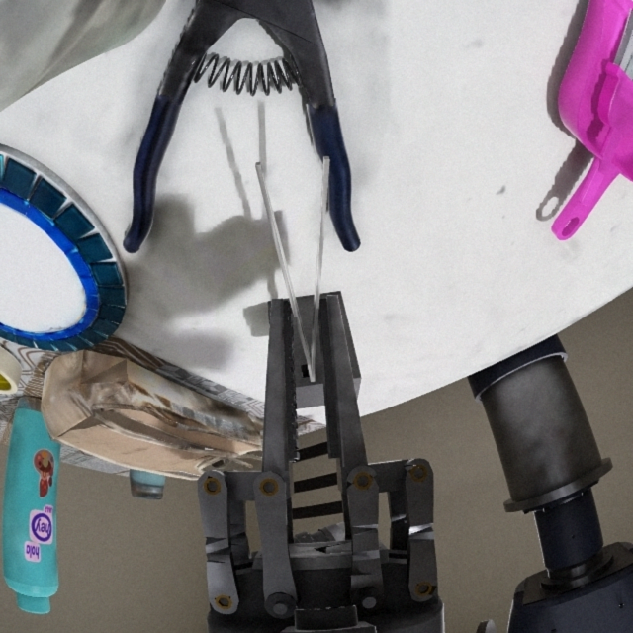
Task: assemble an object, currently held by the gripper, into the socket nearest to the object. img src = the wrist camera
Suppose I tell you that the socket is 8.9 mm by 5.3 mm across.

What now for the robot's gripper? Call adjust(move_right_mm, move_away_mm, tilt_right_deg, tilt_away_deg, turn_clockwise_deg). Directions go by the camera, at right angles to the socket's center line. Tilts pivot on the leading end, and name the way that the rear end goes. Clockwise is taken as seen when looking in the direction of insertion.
adjust(-3.5, 6.5, -1, -1, -4)
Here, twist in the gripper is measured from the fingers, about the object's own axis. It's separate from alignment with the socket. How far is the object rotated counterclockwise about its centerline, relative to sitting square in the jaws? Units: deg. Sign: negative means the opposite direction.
+0.7
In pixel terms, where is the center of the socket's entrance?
(305, 370)
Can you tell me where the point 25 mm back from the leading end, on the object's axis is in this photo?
(310, 357)
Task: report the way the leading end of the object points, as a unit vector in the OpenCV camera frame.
[0.03, 0.58, 0.81]
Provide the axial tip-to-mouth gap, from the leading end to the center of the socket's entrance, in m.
0.0033
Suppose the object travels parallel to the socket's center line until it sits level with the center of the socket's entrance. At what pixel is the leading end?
(312, 379)
